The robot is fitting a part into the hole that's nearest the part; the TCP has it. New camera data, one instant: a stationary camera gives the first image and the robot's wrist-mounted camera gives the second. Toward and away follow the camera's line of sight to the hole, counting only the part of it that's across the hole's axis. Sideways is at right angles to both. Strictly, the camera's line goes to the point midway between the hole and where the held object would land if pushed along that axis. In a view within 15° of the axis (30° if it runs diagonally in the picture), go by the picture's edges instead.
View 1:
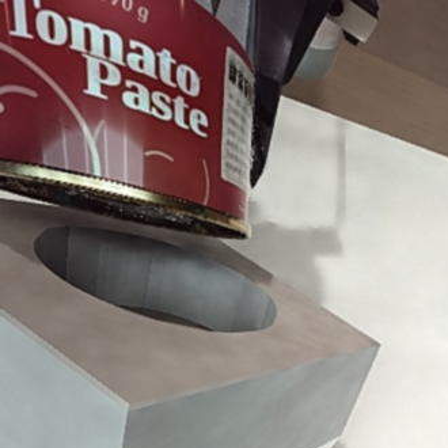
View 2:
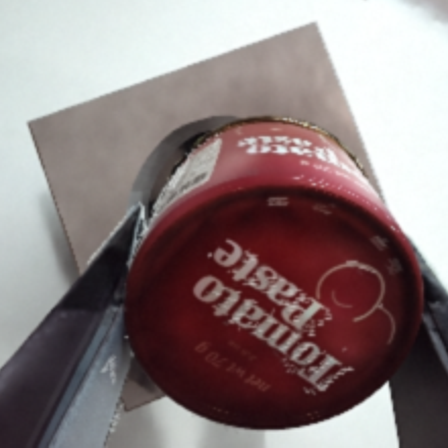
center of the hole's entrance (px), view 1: (171, 277)
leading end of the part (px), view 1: (127, 213)
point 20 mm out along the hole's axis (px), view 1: (184, 203)
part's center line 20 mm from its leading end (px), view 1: (125, 117)
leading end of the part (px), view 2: (268, 218)
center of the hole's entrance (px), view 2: (227, 213)
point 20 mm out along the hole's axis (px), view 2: (221, 218)
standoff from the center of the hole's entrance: 13.9 mm
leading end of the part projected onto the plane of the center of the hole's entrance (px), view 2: (267, 215)
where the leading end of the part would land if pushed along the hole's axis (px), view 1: (120, 268)

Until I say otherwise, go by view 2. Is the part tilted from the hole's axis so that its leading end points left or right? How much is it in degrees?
1 degree left

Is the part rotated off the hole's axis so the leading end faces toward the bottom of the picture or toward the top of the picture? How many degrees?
22 degrees up

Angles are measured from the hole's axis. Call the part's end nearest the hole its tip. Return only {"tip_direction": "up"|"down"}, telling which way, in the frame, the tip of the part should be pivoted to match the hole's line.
{"tip_direction": "down"}

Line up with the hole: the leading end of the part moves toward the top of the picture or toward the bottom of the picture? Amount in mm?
0.5 mm up

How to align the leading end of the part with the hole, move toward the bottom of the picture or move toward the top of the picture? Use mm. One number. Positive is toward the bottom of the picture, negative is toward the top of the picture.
-0.5

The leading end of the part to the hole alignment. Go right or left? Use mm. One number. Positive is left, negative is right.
11.5

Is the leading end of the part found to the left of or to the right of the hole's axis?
right
